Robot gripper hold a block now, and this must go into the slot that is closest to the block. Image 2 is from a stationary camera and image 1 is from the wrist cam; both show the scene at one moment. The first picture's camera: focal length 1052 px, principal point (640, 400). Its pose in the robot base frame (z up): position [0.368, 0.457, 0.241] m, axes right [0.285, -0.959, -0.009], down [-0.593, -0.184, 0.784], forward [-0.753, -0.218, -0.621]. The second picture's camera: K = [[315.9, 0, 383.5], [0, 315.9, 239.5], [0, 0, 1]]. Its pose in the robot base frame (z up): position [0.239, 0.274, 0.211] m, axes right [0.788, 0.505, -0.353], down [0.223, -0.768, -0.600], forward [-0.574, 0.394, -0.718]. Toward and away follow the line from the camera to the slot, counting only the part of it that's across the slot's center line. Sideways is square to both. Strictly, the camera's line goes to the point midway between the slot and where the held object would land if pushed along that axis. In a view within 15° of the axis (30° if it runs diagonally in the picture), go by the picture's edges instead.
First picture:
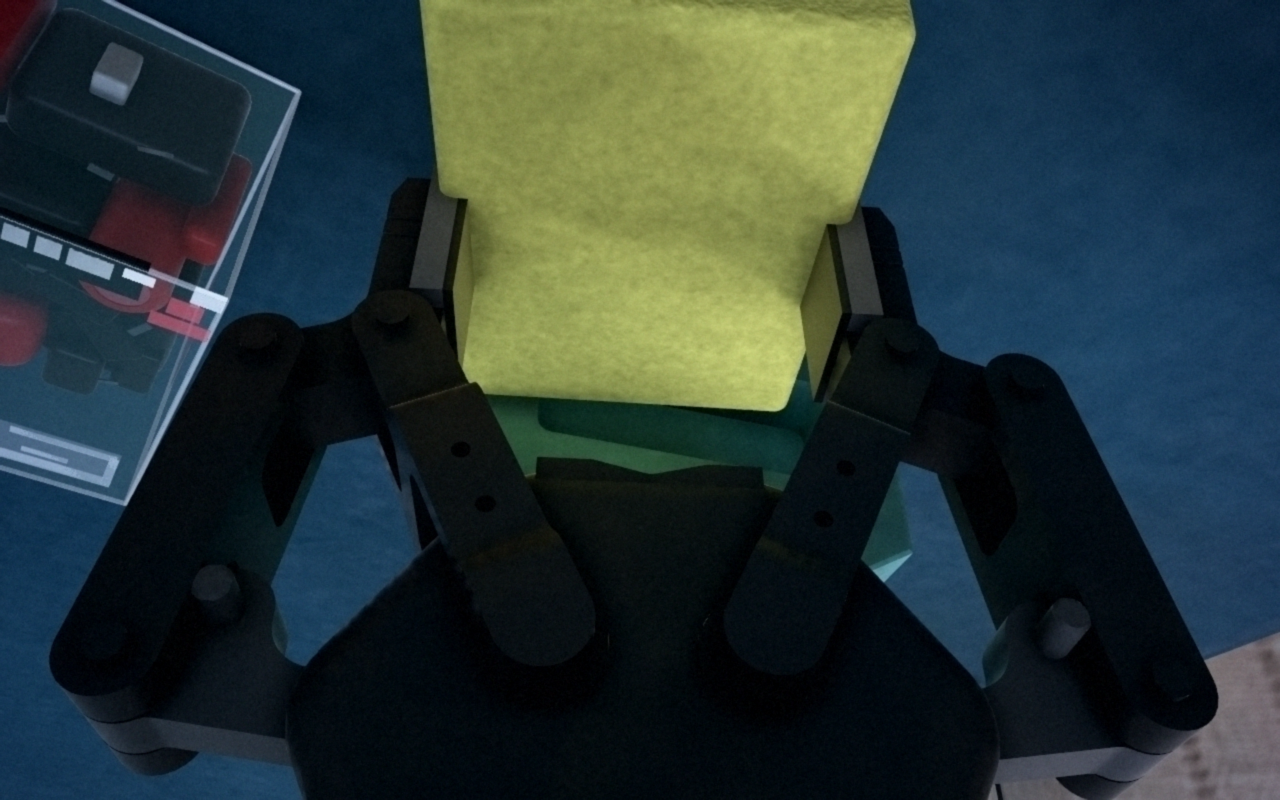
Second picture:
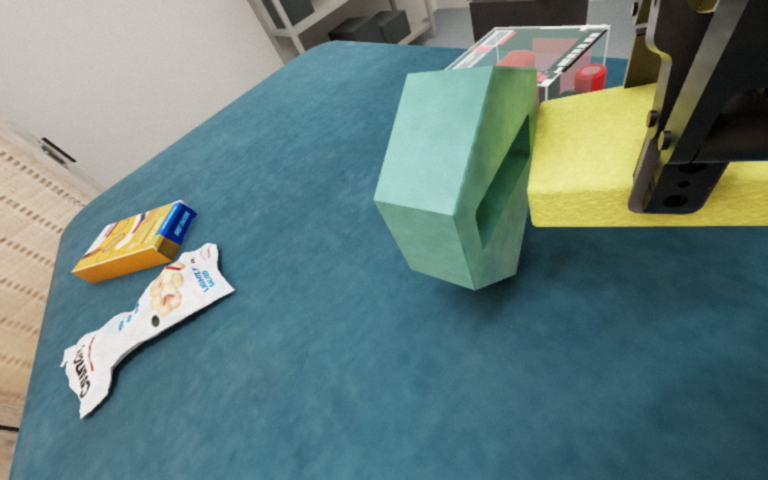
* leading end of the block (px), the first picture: (625, 357)
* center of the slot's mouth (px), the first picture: (695, 406)
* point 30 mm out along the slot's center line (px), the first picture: (742, 321)
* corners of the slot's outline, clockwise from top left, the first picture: (545, 328), (833, 386), (846, 485), (536, 428)
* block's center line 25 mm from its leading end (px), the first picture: (634, 283)
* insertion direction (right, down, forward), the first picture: [-0.28, 0.59, 0.75]
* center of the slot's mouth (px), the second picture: (506, 180)
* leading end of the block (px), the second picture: (535, 161)
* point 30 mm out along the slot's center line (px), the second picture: (573, 187)
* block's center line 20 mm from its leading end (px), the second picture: (580, 156)
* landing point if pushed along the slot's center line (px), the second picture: (519, 160)
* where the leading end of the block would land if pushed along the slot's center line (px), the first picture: (615, 380)
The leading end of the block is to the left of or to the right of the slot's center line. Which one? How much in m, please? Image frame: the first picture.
0.019 m left
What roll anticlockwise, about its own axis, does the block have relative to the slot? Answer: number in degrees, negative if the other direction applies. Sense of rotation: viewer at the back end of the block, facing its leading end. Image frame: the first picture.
0
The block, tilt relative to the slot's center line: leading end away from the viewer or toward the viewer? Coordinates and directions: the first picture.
away
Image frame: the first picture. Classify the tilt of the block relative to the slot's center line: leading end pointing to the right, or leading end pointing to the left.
right
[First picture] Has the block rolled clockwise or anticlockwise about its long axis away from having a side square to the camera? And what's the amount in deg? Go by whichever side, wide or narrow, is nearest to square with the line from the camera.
4° anticlockwise
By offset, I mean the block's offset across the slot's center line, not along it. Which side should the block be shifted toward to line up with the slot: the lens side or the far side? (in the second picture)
the lens side
